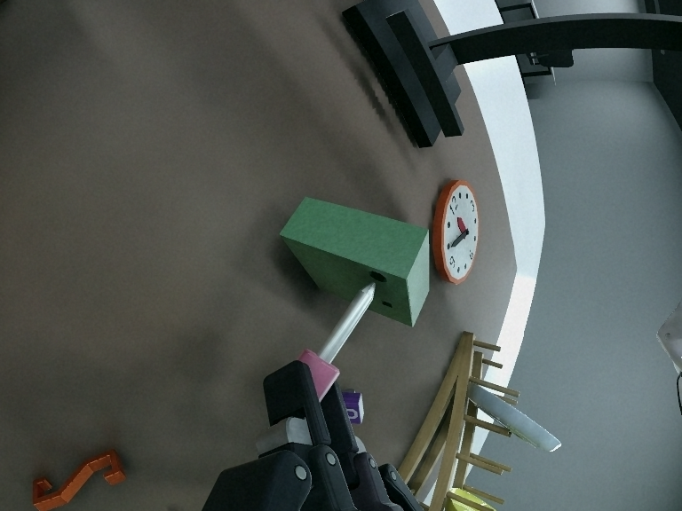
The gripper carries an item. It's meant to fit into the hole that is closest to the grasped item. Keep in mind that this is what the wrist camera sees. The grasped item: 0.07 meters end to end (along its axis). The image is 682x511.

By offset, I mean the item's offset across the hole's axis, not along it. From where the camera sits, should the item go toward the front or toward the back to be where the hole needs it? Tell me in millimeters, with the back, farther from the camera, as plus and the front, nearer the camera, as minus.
-6.3 mm
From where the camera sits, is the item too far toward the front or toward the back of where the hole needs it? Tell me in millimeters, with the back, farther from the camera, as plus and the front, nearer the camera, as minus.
+6.3 mm
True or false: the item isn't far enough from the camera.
False
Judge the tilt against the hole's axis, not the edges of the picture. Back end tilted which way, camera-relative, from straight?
Away from the camera.
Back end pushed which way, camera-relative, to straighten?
Toward the camera.
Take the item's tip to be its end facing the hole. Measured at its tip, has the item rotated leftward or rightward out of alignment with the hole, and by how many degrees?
Rightward, 5°
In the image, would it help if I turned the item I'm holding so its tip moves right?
No
